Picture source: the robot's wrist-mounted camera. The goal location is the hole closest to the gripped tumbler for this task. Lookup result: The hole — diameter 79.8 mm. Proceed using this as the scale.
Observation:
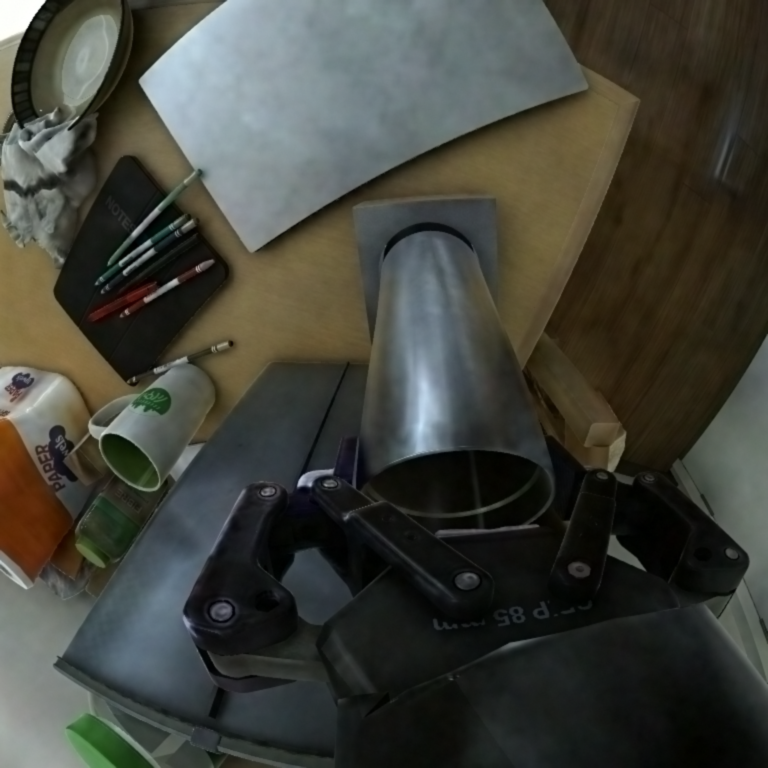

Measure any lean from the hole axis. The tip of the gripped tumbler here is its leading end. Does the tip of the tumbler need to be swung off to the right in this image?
Yes.
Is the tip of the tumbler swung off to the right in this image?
No.
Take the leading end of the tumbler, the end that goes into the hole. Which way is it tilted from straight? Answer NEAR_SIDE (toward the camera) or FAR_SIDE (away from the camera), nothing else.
NEAR_SIDE
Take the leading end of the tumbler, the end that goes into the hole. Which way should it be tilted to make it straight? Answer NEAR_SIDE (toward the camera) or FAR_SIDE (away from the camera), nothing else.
FAR_SIDE
